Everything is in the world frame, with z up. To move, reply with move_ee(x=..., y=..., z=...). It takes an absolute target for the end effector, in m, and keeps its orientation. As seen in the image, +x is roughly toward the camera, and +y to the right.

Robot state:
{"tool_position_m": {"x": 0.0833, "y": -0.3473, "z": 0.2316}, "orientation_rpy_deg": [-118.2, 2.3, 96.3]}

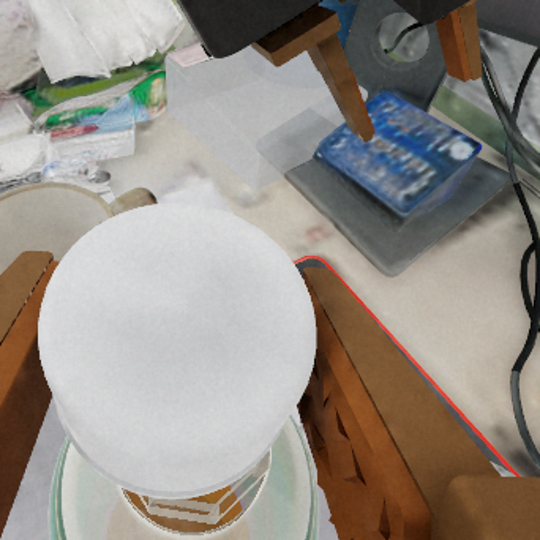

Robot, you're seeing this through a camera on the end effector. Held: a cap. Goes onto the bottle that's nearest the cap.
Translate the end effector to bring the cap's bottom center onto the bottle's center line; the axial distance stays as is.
move_ee(x=0.0855, y=-0.3439, z=0.2316)
